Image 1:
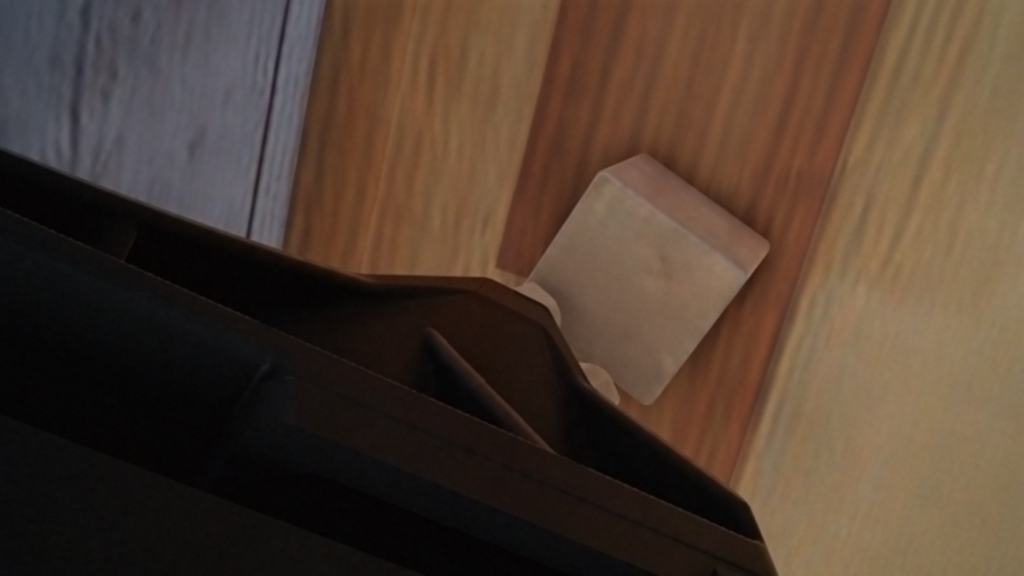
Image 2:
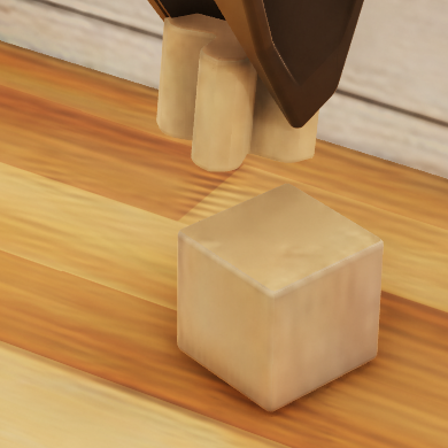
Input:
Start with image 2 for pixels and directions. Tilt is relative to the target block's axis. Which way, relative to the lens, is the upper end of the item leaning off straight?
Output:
Away from the lens
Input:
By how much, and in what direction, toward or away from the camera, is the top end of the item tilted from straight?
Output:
5.1° away from the camera
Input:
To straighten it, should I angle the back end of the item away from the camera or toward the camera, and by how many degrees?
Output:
Toward the camera, 5.1 degrees
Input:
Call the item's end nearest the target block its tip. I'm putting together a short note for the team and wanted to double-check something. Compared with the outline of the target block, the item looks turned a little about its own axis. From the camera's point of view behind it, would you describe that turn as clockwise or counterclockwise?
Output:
Clockwise
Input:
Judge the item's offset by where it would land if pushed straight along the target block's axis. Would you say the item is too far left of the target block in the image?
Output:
Yes
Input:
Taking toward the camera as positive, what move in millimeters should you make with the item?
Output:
15.7 mm
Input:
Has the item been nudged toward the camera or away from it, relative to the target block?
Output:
Away from it
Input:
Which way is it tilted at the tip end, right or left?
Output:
left
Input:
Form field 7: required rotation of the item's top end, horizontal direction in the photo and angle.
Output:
Left, 3.9°
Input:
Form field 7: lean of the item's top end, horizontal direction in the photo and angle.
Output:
Right, 3.9°
